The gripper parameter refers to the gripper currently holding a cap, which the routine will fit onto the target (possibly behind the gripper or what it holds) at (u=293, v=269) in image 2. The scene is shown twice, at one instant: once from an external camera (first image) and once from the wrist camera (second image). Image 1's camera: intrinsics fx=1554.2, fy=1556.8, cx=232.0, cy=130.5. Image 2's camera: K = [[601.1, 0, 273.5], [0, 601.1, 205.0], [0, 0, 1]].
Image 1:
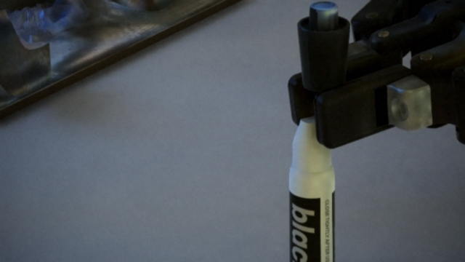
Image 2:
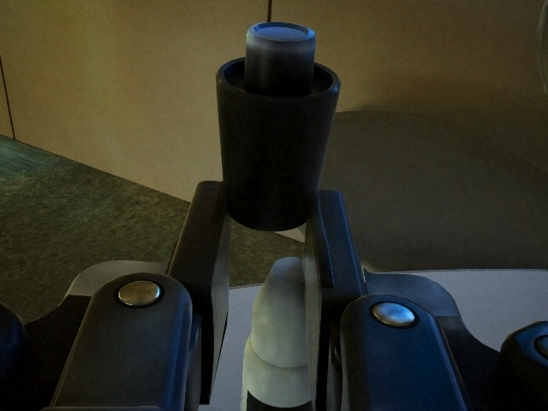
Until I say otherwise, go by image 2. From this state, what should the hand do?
Move the cap 5 mm to the right and 2 mm away from the viewer. Then slide it straight on.

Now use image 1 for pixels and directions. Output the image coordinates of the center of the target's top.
(311, 118)

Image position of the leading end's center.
(323, 84)

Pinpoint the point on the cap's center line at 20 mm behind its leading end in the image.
(323, 33)

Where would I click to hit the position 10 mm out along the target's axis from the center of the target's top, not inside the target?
(311, 94)

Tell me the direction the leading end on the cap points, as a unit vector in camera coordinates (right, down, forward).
[0.03, 0.92, 0.40]

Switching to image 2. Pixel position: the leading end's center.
(269, 207)

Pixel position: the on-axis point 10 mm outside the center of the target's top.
(297, 225)

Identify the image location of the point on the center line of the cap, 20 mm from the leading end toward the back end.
(277, 98)

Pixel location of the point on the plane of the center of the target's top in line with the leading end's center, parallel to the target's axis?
(264, 275)

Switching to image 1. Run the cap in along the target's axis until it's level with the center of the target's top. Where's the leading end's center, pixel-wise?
(324, 122)
